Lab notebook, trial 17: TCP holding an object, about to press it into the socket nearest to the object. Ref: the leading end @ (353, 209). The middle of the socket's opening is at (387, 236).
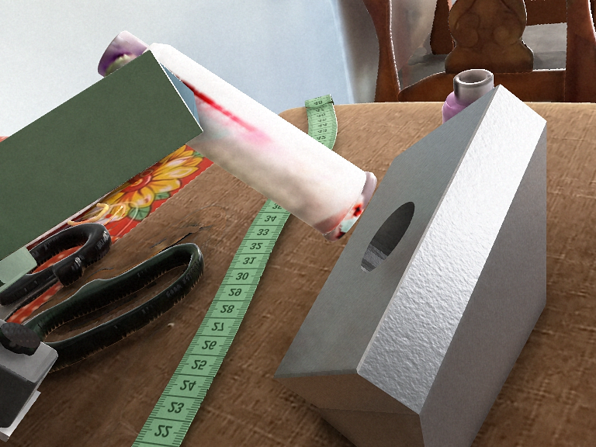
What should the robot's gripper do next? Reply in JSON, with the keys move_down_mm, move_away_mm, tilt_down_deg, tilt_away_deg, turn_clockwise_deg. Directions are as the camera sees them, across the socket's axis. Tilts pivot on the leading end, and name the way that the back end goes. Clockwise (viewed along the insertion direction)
{"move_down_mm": 0.7, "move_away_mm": 1.6, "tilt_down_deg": -1, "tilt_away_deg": 1, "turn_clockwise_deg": 0}

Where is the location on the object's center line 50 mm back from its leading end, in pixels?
(209, 111)

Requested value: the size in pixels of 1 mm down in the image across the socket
3.3

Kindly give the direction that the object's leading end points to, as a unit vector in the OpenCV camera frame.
[0.82, 0.55, 0.17]

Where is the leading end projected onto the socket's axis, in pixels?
(350, 210)

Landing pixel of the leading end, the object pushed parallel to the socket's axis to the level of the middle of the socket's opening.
(389, 235)

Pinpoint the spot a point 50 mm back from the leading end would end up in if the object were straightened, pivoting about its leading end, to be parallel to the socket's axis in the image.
(212, 108)

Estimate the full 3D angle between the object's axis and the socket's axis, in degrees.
1.5°
